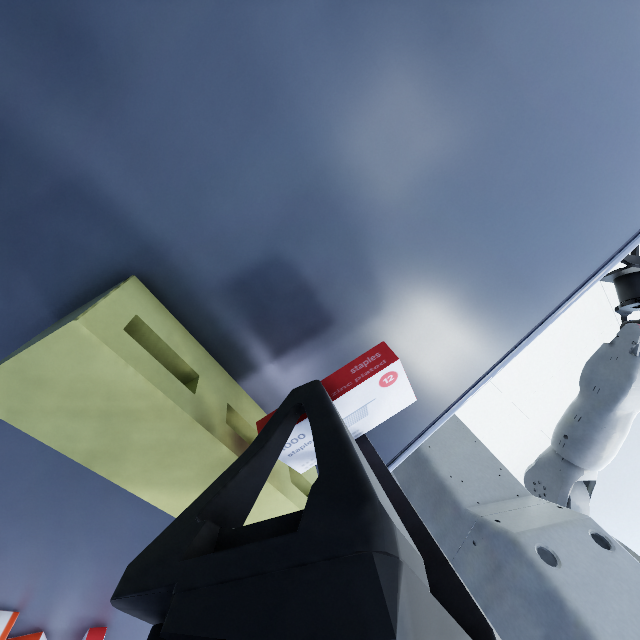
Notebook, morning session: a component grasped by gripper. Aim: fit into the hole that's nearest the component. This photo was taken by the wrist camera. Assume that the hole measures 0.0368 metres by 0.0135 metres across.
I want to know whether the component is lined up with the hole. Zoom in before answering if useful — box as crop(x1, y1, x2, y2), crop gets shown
crop(170, 310, 490, 630)
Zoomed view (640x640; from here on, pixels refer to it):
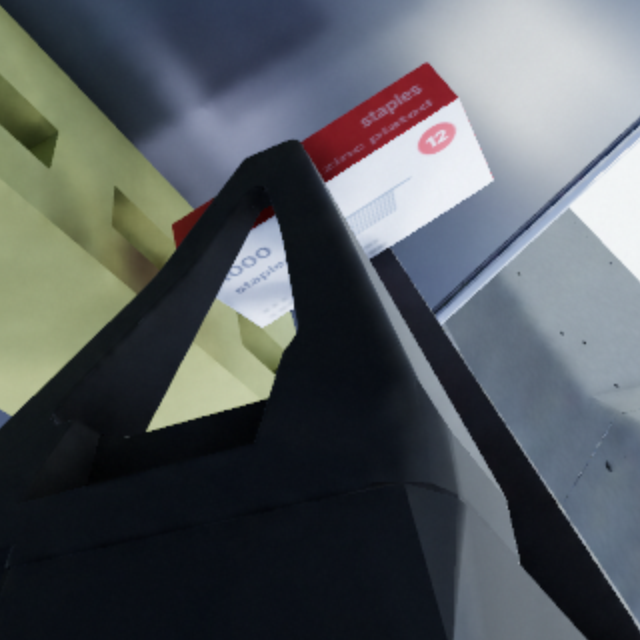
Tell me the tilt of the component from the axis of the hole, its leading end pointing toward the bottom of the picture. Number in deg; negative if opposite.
1
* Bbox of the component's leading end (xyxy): [170, 223, 262, 329]
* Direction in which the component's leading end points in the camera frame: [-0.84, 0.54, 0.00]
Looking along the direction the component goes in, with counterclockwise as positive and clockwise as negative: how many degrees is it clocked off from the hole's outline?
10°
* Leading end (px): [218, 279]
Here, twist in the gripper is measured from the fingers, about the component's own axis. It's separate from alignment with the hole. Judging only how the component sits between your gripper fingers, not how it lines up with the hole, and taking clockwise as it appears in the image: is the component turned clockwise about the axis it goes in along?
No
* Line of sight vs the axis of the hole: 67°
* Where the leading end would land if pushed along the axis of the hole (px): [174, 305]
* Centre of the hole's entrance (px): [158, 247]
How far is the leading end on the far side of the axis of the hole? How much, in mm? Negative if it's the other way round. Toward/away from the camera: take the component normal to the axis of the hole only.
-6
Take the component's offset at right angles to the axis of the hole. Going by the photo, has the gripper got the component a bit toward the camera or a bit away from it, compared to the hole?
A bit toward the camera, 6 mm.
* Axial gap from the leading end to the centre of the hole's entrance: 12 mm
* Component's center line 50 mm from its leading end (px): [399, 163]
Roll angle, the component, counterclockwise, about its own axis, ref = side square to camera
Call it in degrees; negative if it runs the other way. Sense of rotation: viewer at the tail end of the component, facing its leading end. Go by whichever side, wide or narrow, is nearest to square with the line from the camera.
-33
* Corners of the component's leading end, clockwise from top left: [170, 223], [248, 281], [262, 329], [179, 275]
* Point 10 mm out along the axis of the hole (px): [193, 227]
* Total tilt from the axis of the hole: 1°
